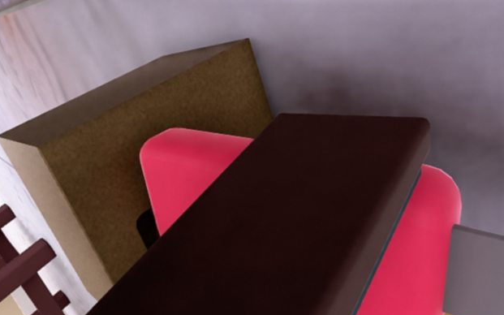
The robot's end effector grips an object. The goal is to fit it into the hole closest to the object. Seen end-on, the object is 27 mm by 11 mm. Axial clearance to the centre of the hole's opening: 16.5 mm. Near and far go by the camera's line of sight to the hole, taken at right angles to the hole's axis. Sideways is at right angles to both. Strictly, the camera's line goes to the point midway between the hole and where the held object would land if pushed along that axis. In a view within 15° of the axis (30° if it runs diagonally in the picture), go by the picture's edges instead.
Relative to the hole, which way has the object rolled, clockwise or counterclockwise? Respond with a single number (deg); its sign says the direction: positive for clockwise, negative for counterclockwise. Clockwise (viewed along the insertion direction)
6
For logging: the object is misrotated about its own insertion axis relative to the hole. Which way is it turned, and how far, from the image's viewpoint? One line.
clockwise 6 degrees
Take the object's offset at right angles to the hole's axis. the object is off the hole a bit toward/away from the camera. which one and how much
toward, 20.3 mm
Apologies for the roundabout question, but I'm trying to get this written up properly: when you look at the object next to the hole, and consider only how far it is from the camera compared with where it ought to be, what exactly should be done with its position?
Move it farther from the camera
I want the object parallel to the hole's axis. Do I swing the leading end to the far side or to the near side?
far side
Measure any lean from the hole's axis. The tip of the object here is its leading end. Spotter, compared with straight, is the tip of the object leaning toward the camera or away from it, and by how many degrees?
Toward the camera, 13°
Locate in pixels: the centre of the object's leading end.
[162, 186]
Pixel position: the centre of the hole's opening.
[171, 249]
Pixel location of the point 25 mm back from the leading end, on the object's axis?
[252, 212]
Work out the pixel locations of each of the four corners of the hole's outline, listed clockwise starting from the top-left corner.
[132, 219], [169, 195], [204, 275], [172, 301]
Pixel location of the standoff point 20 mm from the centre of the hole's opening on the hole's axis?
[213, 271]
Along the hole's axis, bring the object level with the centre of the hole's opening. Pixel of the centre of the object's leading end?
[130, 177]
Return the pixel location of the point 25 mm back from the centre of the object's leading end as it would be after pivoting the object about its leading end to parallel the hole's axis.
[232, 206]
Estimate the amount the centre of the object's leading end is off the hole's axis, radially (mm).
24.5
